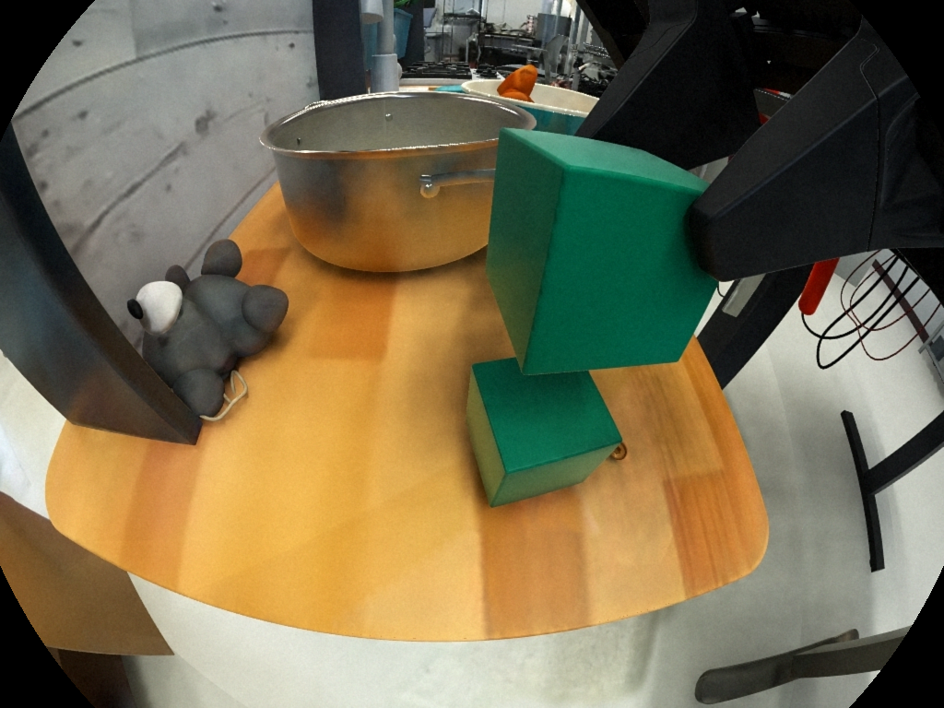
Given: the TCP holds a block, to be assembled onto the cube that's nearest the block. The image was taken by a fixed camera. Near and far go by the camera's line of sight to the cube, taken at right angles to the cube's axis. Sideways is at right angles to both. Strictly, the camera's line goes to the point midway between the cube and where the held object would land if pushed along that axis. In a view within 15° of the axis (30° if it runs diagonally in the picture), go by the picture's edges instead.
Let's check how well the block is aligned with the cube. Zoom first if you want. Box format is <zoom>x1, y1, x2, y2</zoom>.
<zoom>360, 20, 910, 570</zoom>
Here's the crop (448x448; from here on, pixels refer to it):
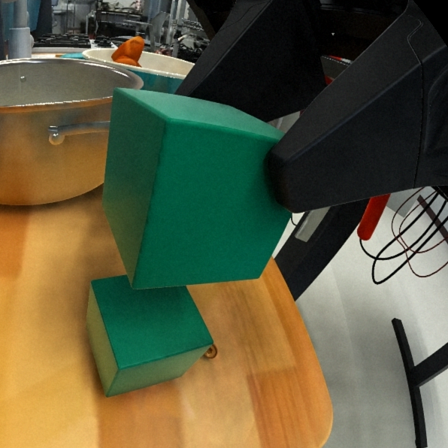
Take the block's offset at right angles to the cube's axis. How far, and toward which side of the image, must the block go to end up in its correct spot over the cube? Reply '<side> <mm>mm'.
right 1.3mm
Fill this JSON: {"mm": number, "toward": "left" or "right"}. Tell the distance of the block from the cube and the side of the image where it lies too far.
{"mm": 1.3, "toward": "left"}
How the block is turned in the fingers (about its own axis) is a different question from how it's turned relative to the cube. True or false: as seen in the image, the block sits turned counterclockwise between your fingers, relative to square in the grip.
False
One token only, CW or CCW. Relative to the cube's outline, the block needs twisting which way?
CCW
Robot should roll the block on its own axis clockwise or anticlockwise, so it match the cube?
anticlockwise
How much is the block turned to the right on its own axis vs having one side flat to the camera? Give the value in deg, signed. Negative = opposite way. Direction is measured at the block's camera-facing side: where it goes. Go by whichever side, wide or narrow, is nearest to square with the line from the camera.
32
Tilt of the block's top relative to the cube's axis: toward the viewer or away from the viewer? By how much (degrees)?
away, 7°
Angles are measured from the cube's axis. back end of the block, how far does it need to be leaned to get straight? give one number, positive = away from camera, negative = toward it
-7°
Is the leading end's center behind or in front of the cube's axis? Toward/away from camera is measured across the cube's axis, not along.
behind
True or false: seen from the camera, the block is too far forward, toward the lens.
False
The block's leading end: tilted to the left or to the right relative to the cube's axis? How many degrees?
right, 4°
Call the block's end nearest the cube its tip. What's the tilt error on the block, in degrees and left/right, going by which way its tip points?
4° right
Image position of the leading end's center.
[176, 239]
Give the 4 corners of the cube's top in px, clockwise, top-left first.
[89, 278], [176, 265], [215, 343], [118, 369]
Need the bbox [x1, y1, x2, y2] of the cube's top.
[89, 265, 215, 369]
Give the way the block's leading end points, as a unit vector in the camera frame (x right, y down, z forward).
[-0.07, 0.73, 0.68]
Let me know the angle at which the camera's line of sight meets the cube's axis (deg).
35°
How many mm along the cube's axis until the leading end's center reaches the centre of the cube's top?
26.3 mm
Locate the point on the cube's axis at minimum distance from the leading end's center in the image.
[180, 246]
